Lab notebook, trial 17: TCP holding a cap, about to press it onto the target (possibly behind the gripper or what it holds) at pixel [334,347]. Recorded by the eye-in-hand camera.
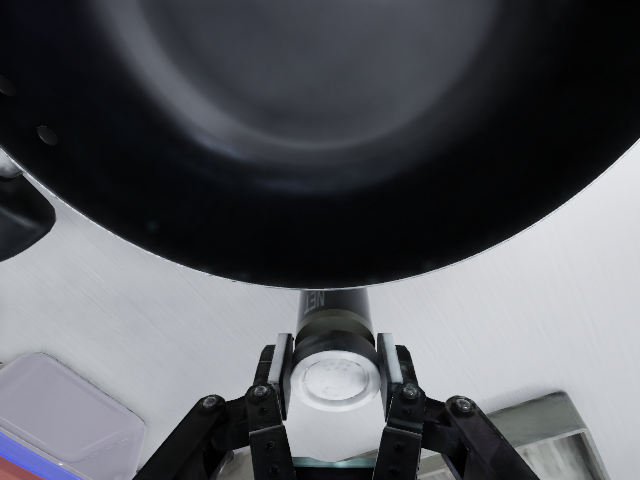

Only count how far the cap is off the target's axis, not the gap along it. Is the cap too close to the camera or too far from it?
Too close

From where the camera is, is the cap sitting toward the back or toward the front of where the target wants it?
front

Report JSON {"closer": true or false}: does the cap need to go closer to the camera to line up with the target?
{"closer": false}

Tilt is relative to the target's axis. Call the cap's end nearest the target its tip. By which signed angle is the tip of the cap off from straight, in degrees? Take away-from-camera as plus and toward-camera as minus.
-2°
